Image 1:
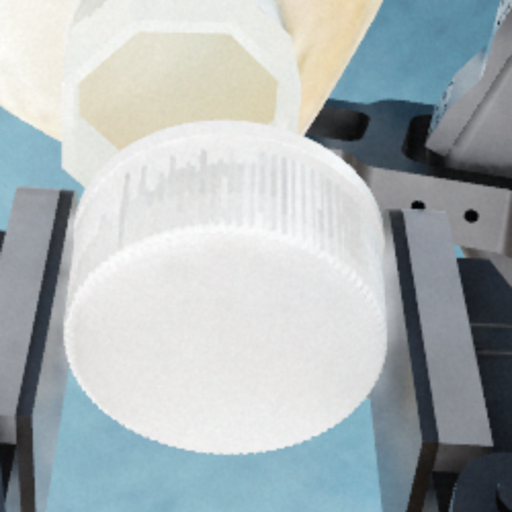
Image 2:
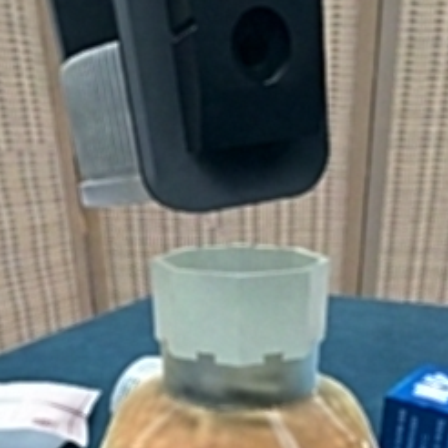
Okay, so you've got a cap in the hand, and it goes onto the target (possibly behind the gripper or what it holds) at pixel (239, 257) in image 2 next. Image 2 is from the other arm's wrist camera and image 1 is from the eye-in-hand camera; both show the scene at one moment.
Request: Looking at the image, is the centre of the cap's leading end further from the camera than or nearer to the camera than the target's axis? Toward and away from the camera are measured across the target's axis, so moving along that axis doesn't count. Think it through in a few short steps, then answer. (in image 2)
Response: Image 2: leading end at (202, 187), target at (239, 257)
Image 1: leading end at (227, 244), target at (178, 129)
Let g be the gap along the axis, d the offset away from image 2's camera, and s the offset to the right in image 2
s ≈ -6.0 mm
In image 2 it looks 10.4 mm out along the axis: 0.99 g + 0.16 d = 10.4
In image 1 it looks 5.5 mm across the axis (right is positive): -0.91 d + 0.41 s = 5.5
Solving: g = 11.9 mm, d = -8.7 mm
Answer: nearer
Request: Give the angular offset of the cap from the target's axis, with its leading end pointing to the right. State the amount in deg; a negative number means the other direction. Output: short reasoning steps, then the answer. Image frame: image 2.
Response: Leading end at (202, 187)
10 mm back along its center line: (192, 114)
If it were straight, that would be at (201, 113)
The difference has a component of 9.0 px to the left
At about 6.82 px/mm, that's 9.0 / 6.82 = 1.3 mm
Its rear end leans asin(1.3 / 10) = 7° that way, so its leading end points to the right
Answer: 7
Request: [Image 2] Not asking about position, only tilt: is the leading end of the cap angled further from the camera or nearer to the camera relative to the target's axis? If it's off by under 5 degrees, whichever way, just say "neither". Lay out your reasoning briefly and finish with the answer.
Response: If it were straight, the cap would be seen about 86° from end-on
It's seen about 87° from end-on
Its rear end leans 87 - 86 = 1° further from the camera, so its leading end points nearer to the camera
Answer: neither
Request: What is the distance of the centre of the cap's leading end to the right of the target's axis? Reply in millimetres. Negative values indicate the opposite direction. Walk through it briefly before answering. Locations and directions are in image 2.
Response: Leading end at (202, 187), target at (239, 257)
Gap along the axis ≈ 12.0 mm
Pushed straight on, it lands at (204, 267)
Its miss has a component of 35.2 px to the left
Scale that way ≈ 5.91 px/mm
Offset = 35.2 / 5.91 = 6.0 mm
Answer: -6.0
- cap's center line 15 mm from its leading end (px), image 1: (224, 334)
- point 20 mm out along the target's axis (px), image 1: (180, 219)
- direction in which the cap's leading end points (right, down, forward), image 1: [0.07, -0.62, 0.78]
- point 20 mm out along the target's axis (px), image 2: (240, 129)
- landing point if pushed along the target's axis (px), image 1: (223, 190)
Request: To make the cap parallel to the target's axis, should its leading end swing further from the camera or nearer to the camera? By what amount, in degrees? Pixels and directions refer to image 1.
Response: further, 7 degrees
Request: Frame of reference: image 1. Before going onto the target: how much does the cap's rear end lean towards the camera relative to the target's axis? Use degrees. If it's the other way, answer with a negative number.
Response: -7
